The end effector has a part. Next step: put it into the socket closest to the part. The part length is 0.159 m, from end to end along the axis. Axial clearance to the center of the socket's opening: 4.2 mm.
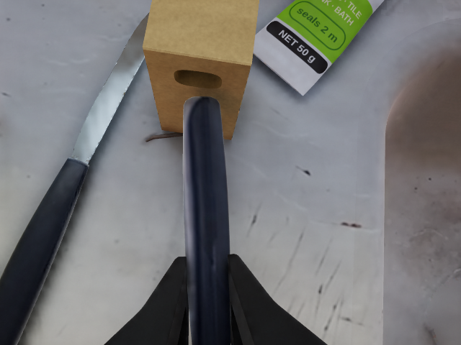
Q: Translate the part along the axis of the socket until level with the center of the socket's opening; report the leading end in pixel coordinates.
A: (203, 86)
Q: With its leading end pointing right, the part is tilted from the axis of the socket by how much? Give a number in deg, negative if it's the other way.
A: -10.0
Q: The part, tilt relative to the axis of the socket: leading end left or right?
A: Left
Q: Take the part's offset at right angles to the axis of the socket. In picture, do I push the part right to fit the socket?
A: No
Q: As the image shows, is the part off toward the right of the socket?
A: Yes
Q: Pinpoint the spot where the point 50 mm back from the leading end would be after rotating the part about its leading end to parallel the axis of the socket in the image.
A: (178, 245)
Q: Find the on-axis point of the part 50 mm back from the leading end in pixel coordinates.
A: (207, 247)
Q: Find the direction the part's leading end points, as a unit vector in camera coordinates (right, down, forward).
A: [-0.05, -0.97, 0.24]
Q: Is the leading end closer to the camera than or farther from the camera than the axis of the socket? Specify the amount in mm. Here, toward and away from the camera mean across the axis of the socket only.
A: Farther, 4.4 mm
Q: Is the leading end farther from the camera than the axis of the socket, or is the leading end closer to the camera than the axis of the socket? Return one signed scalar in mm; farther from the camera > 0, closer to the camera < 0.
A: 4.4
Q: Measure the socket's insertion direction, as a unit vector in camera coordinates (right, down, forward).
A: [0.12, -0.96, 0.26]
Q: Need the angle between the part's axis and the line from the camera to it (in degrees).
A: 65.4°
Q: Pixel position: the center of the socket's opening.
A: (198, 79)
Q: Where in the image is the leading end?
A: (201, 97)
